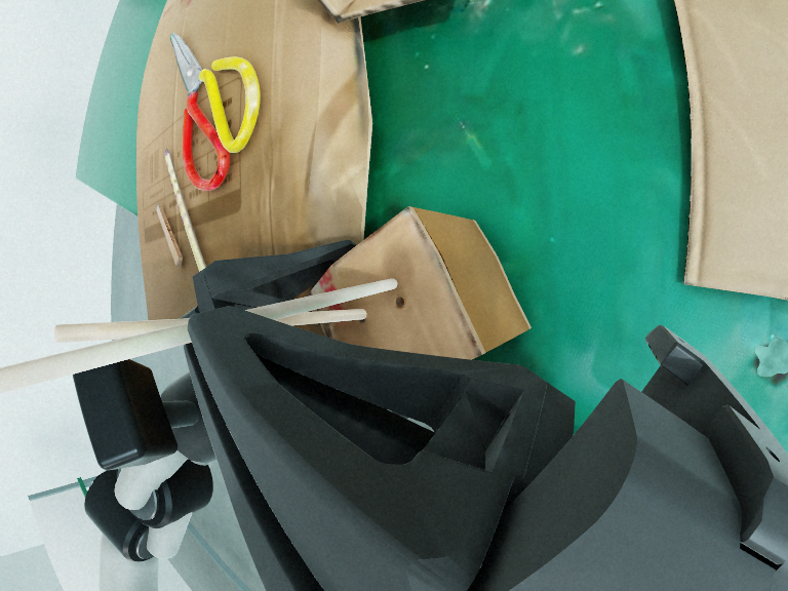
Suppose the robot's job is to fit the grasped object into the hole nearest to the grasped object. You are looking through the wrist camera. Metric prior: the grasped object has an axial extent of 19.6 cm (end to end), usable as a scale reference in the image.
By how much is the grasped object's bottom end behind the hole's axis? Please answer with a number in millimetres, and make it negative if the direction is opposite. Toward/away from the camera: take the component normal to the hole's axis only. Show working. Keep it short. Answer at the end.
Leading end at x=393, y=283, hole at x=400, y=301
Gap along the axis ≈ 0.6 mm
Pushed straight in, it lands at x=394, y=283
Its miss has a component of 3.3 px away from the viewer
Scale that way ≈ 1.87 px/mm
Offset = 3.3 / 1.87 = 1.8 mm
=> 1.8
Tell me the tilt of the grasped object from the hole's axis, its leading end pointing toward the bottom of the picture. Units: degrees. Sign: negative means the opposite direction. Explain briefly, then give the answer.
Leading end at x=393, y=283
50 mm back along its center line: x=323, y=300
If it were straight, that would be at x=313, y=291
The difference has a component of 9.9 px toward the bottom of the picture
At about 2.93 px/mm, that's 9.9 / 2.93 = 3.4 mm
Its tail end leans asin(3.4 / 50) = 4° that way, so its leading end points toward the top of the picture
=> -4
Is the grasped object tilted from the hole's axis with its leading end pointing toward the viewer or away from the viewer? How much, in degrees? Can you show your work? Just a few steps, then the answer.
If it were straight, the grasped object would be seen about 34° from end-on
It's seen about 29° from end-on
Its tail end leans 34 - 29 = 5° toward the viewer, so its leading end points away from the viewer
=> 5° away
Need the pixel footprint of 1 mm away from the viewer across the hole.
1.9
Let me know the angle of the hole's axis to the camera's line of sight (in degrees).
33
